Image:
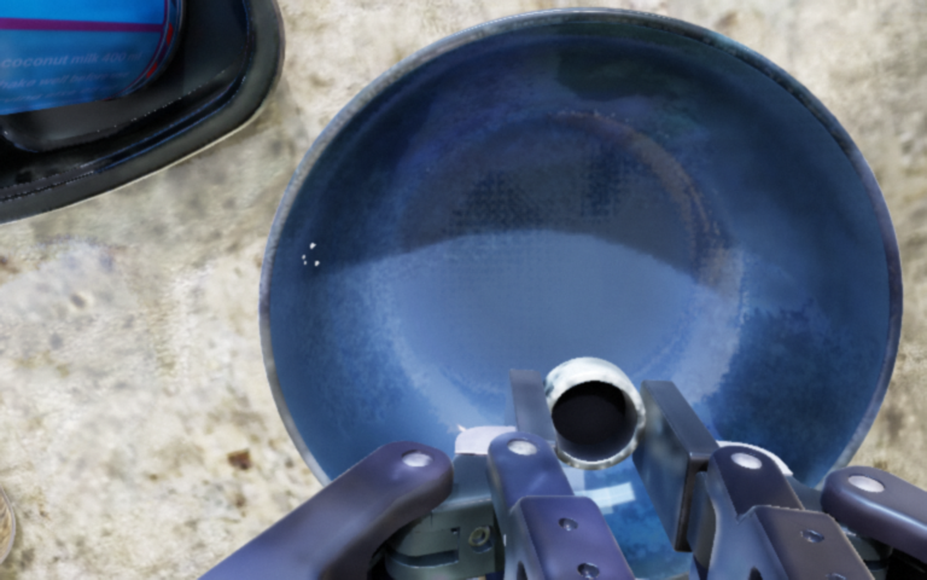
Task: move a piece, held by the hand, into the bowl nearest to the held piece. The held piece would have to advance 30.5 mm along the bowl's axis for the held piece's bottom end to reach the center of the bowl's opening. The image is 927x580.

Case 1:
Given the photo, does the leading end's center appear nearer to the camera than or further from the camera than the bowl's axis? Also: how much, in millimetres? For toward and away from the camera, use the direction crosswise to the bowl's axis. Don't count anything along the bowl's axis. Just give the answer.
1.3 mm further

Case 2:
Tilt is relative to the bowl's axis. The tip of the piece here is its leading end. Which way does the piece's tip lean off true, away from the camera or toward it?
Away

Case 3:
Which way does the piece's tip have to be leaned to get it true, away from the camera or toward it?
Toward

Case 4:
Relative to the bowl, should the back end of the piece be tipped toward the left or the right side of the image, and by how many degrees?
Toward the left side, 5.4 degrees

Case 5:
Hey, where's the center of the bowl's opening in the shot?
(568, 348)

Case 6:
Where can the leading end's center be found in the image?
(585, 404)

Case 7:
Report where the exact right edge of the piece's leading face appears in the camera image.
(635, 395)

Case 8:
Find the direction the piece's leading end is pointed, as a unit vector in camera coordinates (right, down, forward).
[0.01, -0.20, 0.98]

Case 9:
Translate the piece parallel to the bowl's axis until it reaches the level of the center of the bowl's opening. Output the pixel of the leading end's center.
(576, 351)
